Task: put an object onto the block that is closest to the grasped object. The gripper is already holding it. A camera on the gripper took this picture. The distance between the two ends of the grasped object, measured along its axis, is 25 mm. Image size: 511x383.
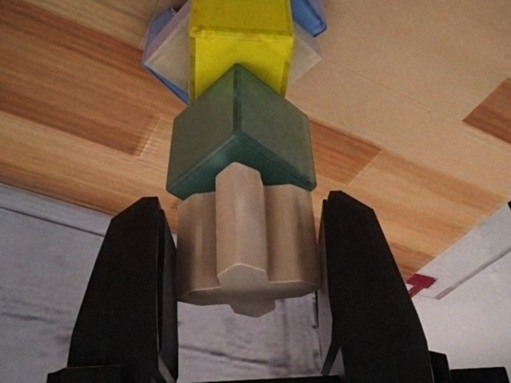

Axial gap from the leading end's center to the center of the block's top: 7 mm

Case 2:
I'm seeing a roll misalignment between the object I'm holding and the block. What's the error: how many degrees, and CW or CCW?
6° CCW
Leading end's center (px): [244, 198]
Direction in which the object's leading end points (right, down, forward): [-0.05, -0.86, 0.52]
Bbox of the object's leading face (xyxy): [175, 160, 314, 230]
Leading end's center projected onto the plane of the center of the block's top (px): [243, 177]
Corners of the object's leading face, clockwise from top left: [175, 206], [234, 160], [314, 191], [252, 230]

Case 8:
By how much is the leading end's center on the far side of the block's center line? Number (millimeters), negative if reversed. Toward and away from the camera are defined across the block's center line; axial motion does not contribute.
-5

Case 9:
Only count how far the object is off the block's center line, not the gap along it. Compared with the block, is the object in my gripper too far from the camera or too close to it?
It's too close to the camera.
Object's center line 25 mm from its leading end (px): [248, 294]

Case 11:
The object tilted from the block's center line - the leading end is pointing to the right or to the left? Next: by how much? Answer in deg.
Left, 1°
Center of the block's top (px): [241, 190]

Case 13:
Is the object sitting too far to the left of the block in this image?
No

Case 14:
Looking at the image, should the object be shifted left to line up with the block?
Yes

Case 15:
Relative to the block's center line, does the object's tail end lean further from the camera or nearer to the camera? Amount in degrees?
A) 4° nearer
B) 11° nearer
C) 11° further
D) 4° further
C

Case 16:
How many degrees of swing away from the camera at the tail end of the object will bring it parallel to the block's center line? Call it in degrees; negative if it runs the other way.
-11
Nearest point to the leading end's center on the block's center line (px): [241, 212]
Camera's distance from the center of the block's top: 15.0 cm
